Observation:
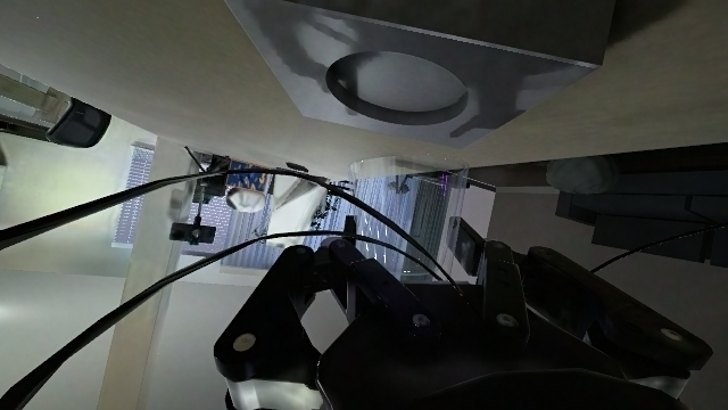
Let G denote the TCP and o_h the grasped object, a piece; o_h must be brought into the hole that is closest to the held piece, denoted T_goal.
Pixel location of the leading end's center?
(405, 169)

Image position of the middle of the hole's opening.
(394, 98)

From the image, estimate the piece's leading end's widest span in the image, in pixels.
121 px

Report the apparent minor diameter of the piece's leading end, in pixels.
27 px

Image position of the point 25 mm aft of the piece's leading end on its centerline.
(405, 207)

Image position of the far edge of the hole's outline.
(392, 123)

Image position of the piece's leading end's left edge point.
(347, 169)

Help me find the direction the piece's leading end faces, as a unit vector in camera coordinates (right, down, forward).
[0.02, -1.00, 0.07]

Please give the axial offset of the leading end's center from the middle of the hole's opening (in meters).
0.0343 m

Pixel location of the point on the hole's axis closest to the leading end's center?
(381, 157)

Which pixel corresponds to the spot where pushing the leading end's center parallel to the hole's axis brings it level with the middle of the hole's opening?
(416, 118)

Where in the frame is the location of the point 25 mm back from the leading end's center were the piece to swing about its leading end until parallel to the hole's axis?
(397, 207)

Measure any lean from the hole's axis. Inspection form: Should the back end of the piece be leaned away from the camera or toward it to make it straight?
The back end should be leaned 3° away from the camera.

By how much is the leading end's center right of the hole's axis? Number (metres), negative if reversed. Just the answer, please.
0.0156

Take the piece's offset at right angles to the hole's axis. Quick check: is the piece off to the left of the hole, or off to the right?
It's off to the right.

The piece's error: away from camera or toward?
Away from the camera.

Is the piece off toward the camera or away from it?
away
